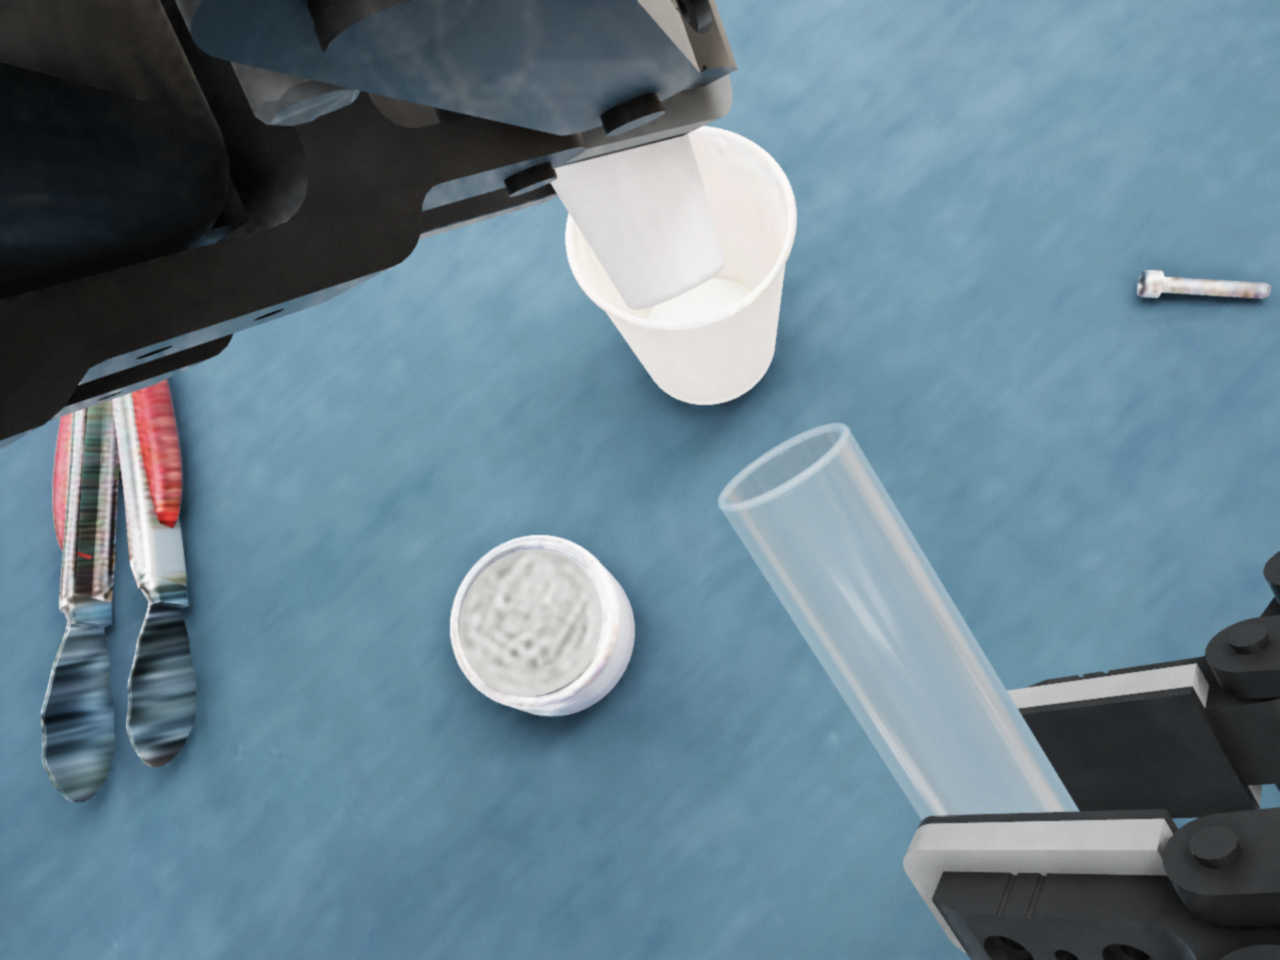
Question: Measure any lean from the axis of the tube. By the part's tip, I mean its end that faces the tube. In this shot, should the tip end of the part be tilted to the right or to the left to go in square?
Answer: It should be tilted to the right.
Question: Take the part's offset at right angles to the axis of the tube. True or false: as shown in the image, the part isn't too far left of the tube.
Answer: True
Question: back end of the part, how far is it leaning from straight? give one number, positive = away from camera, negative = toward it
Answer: -6°
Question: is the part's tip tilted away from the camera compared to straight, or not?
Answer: yes
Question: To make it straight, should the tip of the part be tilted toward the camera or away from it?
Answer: The tip should be tilted 6° toward the camera.
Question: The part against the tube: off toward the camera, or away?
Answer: away
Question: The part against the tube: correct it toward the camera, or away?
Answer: toward the camera
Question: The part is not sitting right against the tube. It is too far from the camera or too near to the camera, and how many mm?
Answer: Too far from the camera, by 6 mm.
